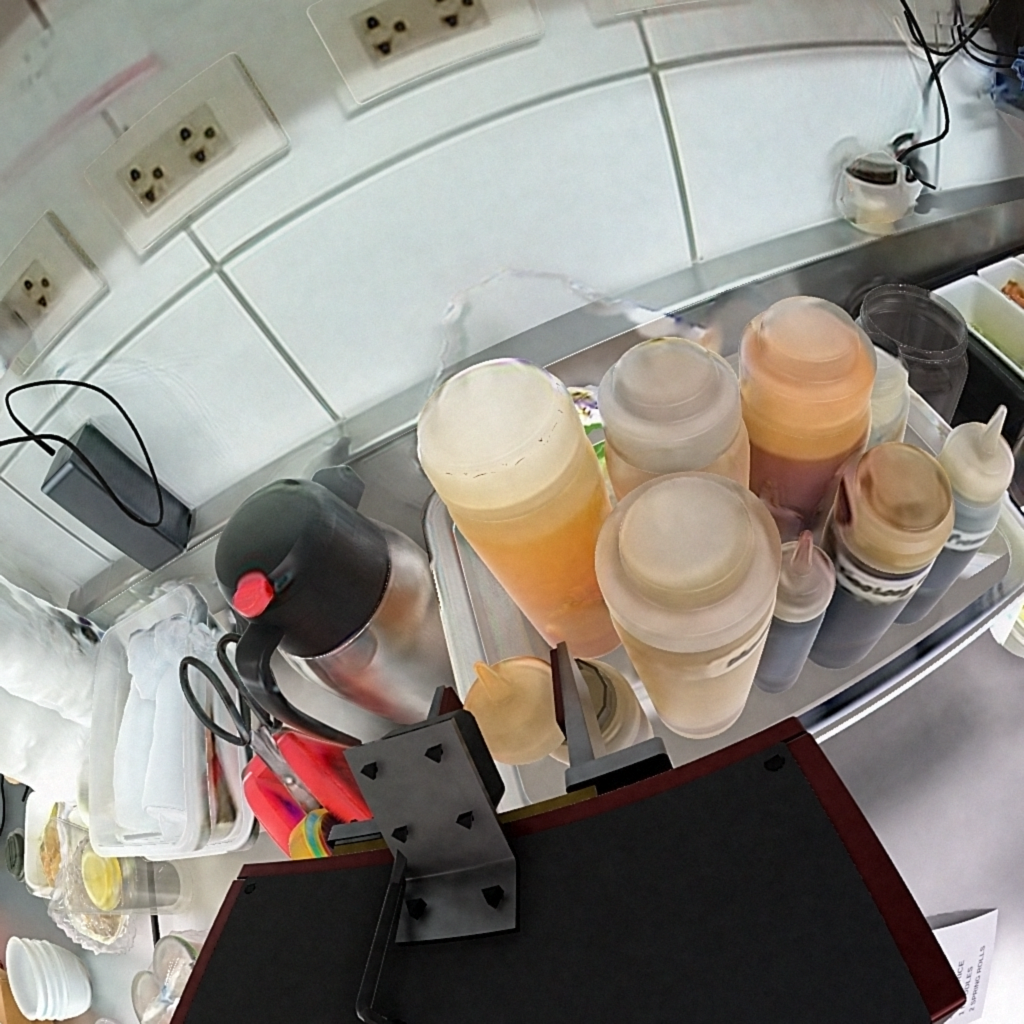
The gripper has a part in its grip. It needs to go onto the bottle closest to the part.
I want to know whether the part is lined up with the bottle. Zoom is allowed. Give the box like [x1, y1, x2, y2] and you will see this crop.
[450, 620, 660, 830]
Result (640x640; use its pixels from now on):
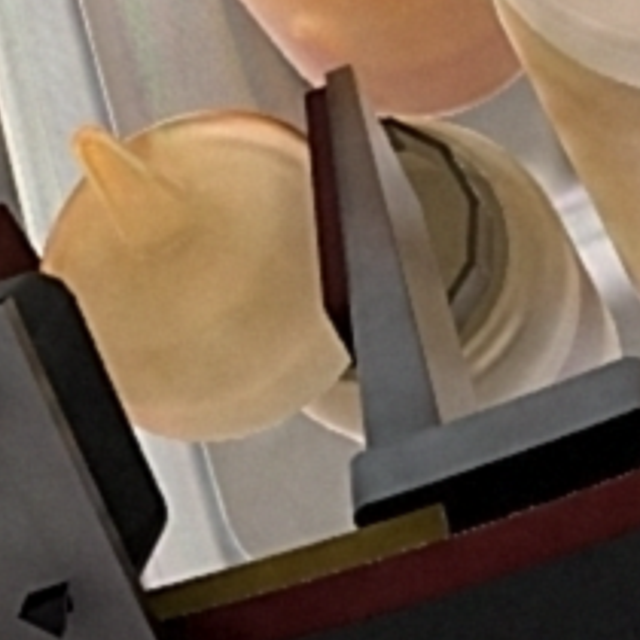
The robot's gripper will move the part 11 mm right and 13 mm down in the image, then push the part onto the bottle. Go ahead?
Not yet. That move goes the wrong way. Tilt the part's back end 5.1° right and 14.2° down in the image, pivoting on its leading end. Shift the part 11 mm right and 13 mm up in the image. Then push it straight on.
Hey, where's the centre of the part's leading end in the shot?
[229, 296]
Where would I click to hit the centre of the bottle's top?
[354, 233]
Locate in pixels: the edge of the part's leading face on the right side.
[385, 273]
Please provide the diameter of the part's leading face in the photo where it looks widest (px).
325
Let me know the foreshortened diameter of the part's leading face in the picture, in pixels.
262
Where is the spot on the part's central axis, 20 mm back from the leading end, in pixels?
[164, 224]
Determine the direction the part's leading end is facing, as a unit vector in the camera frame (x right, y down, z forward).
[0.41, 0.71, 0.57]
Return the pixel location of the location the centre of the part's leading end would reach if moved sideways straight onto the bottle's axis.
[308, 189]
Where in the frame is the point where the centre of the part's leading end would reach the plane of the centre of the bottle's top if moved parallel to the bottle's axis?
[283, 329]
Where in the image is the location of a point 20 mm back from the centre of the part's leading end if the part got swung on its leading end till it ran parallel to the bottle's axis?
[175, 261]
